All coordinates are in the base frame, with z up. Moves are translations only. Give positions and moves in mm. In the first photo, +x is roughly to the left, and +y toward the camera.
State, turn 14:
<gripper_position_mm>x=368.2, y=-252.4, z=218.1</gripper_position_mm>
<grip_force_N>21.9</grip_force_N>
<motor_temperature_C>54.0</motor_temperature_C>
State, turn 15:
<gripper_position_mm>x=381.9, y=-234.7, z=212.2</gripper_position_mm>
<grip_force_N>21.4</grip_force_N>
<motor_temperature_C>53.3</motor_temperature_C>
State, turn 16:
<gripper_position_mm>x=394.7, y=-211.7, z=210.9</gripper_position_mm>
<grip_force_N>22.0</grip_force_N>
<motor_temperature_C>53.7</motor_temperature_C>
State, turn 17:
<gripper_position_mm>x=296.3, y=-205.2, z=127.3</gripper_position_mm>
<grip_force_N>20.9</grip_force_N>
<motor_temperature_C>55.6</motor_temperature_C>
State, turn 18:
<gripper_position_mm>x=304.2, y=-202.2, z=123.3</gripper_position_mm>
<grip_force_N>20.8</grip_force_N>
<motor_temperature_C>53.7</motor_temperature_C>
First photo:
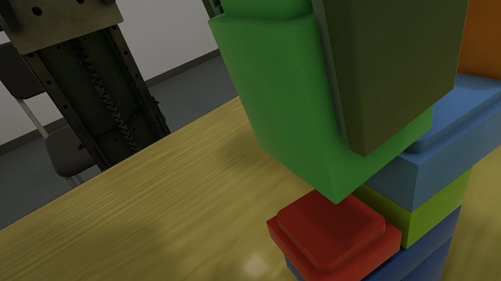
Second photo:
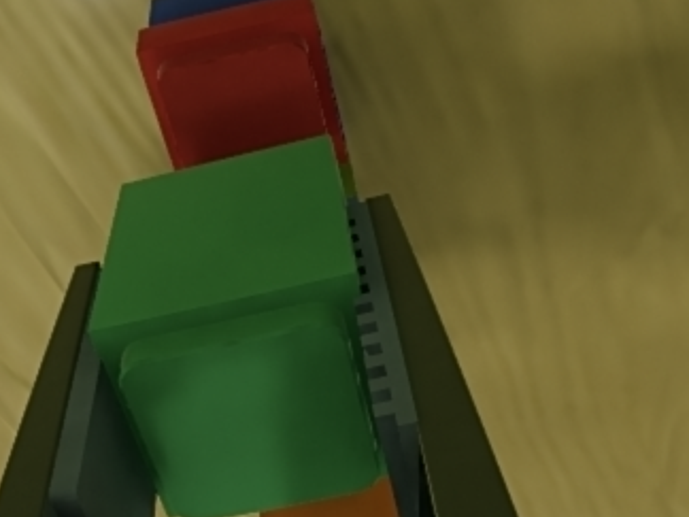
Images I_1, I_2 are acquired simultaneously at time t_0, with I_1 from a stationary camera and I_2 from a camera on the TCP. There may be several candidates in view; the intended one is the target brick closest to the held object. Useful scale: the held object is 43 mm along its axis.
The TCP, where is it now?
x=304.2, y=-202.2, z=123.3
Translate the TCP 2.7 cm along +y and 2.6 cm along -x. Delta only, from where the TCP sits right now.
x=-26.0, y=27.0, z=0.0
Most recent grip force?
20.8 N
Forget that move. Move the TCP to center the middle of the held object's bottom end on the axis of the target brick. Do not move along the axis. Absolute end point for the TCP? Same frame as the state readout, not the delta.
x=308.8, y=-201.0, z=123.3
